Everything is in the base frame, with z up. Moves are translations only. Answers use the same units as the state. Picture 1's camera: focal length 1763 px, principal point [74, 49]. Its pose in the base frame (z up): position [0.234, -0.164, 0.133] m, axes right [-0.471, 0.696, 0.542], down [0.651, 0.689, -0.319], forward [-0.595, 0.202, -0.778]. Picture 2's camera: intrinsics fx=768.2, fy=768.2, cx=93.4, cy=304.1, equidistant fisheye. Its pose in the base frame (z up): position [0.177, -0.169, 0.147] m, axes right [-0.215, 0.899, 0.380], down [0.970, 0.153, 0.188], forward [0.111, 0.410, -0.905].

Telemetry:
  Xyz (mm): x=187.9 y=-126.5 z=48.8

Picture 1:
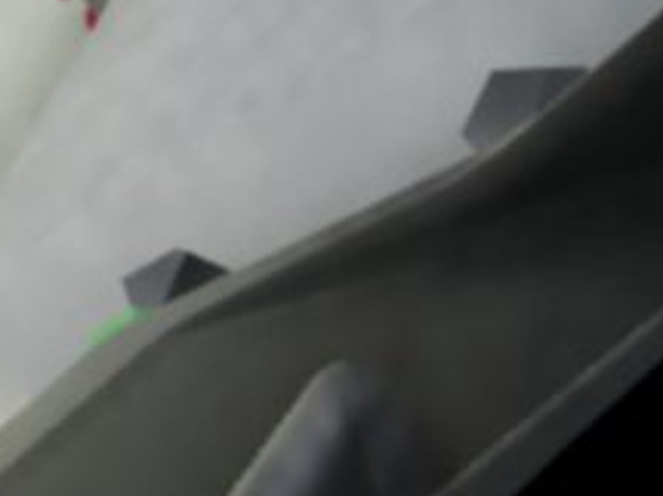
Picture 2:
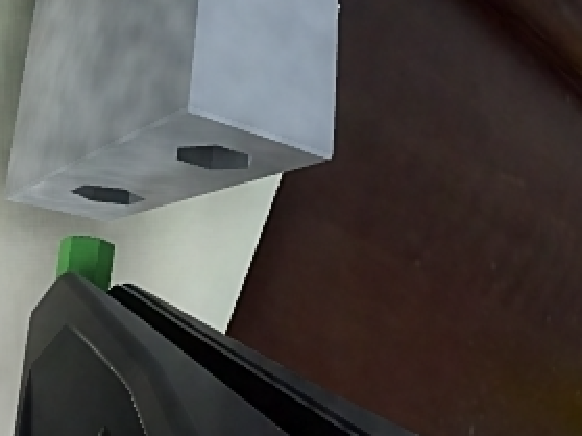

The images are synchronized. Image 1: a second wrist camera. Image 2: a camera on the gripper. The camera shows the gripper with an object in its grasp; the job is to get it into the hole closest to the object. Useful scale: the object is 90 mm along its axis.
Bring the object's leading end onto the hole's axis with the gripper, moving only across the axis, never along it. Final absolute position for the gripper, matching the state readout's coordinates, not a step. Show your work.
Now at x=187.9 y=-126.5 z=48.8
Move by x=0.6 y=3.3 z=-2.4
x: 187.9 + 0.6 = 188.5
y: -126.5 + 3.3 = -123.2
z: 48.8 - 2.4 = 46.4
Answer: x=188.5 y=-123.2 z=46.4
